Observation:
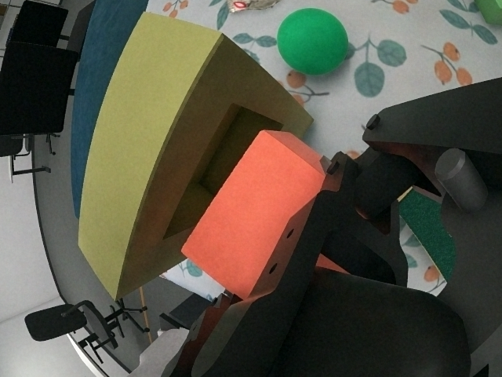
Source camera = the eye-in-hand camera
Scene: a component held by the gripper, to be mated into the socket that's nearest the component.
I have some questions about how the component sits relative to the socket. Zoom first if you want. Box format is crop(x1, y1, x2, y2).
crop(90, 30, 360, 300)
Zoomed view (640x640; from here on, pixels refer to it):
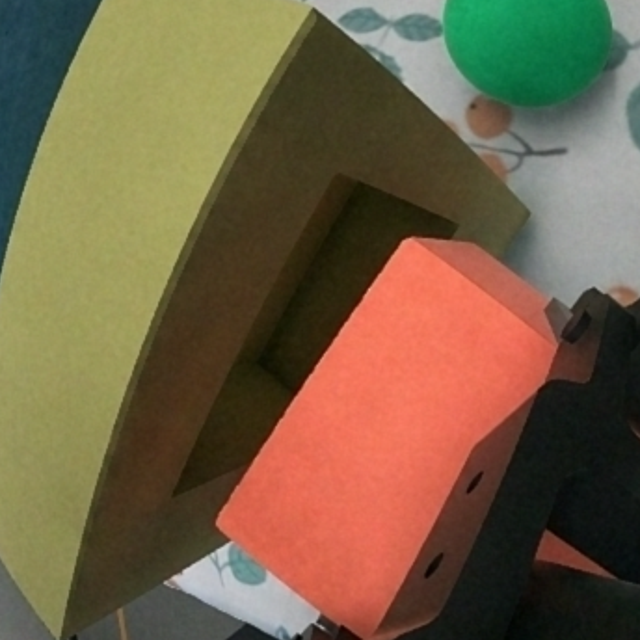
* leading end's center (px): (357, 363)
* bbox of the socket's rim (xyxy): [169, 171, 460, 499]
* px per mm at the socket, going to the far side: 1.5
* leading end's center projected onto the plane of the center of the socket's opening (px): (336, 346)
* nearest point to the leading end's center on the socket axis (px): (352, 359)

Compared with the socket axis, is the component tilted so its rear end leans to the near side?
no

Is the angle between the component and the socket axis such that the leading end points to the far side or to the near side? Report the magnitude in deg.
8 degrees to the near side

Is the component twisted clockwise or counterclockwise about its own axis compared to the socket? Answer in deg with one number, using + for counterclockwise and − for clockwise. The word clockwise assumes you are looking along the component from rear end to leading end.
0

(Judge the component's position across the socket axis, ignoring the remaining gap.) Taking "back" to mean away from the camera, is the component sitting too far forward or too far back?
too far back

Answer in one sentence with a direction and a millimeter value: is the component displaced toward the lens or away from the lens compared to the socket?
It is displaced 4.4 mm away from the lens.
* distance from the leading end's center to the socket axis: 4.4 mm
